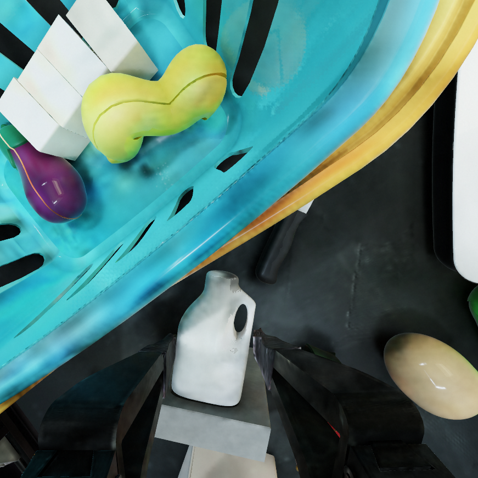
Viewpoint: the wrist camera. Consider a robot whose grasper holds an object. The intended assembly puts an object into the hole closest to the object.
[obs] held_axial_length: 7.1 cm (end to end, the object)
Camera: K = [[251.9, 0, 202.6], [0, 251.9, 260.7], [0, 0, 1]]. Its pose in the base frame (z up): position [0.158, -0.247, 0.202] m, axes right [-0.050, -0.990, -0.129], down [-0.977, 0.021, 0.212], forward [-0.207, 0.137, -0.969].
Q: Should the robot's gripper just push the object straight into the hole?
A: Not yet. Swing the object's back end 2.9° towards the camera, pivoting on its leading end. Move the object 3.6 mm away from the camera. Then slide it straight in.
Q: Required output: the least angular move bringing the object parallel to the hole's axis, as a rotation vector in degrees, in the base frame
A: [0, -3, 1]
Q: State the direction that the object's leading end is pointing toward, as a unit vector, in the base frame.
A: [-0.98, 0.17, 0.05]
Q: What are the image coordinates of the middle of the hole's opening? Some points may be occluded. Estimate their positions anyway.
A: (205, 384)
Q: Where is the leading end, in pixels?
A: (206, 386)
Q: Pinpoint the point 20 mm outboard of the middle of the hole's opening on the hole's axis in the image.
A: (209, 356)
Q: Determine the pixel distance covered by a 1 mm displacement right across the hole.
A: 1.6
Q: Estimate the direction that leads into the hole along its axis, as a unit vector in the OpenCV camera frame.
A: [-0.11, 0.97, 0.23]
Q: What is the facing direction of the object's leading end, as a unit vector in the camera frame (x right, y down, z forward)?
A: [-0.13, 0.98, 0.18]
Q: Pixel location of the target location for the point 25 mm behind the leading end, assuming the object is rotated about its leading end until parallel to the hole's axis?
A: (211, 350)
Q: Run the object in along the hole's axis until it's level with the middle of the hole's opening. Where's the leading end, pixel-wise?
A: (206, 388)
